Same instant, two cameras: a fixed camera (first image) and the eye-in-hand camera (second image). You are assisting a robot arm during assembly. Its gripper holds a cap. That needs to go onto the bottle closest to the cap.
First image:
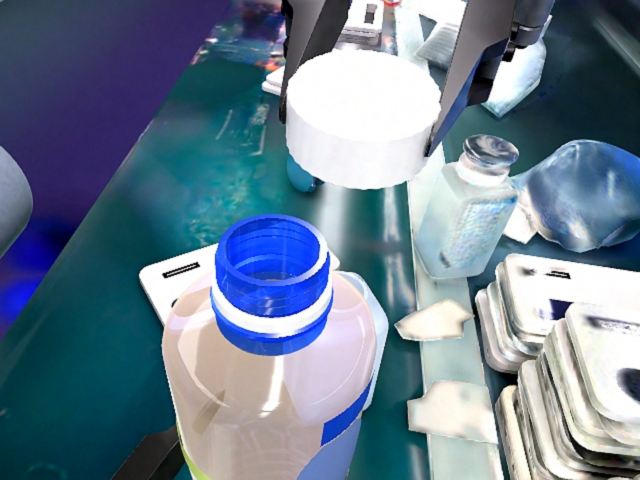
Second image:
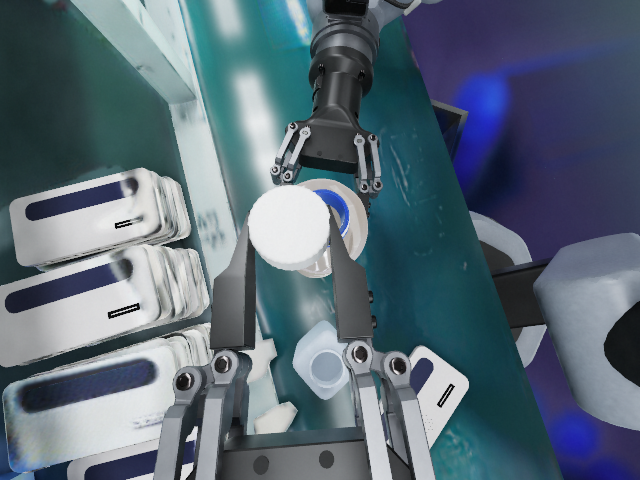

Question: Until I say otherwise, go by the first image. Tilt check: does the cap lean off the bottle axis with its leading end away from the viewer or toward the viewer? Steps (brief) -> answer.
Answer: If it were straight, the cap would be seen about 61° from end-on
It's seen about 52° from end-on
Its back end leans 61 - 52 = 9° toward the viewer, so its leading end points away from the viewer
Final answer: Away
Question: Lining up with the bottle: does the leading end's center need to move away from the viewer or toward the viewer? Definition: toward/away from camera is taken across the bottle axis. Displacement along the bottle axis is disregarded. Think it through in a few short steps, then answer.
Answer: The first image: leading end at [358, 140], bottle at [273, 247]
The second image: leading end at [292, 232], bottle at [322, 213]
Let g be the gap along the axis, d the offset away from the first image's camera, and s the offset to the right in the first image
s ≈ 20.1 mm
In the first image it looks 27.6 mm out along the axis: 0.75 g + 0.65 d - 0.06 s = 27.6
In the second image it looks -11.5 mm out along the axis: 0.22 g - 0.86 d - 0.46 s = -11.5
Solving: g = 29.6 mm, d = 10.2 mm
Final answer: Toward
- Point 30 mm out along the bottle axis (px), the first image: [275, 152]
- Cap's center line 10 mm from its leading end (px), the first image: [362, 107]
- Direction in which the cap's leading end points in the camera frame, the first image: [-0.05, 0.66, 0.75]
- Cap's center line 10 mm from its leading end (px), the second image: [290, 226]
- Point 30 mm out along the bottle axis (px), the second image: [325, 200]
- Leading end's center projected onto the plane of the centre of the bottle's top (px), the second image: [295, 241]
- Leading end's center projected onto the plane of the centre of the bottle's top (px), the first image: [346, 229]
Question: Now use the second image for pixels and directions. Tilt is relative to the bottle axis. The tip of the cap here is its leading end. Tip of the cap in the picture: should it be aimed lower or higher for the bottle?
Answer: higher
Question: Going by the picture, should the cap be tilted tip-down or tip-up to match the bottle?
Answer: tip-up
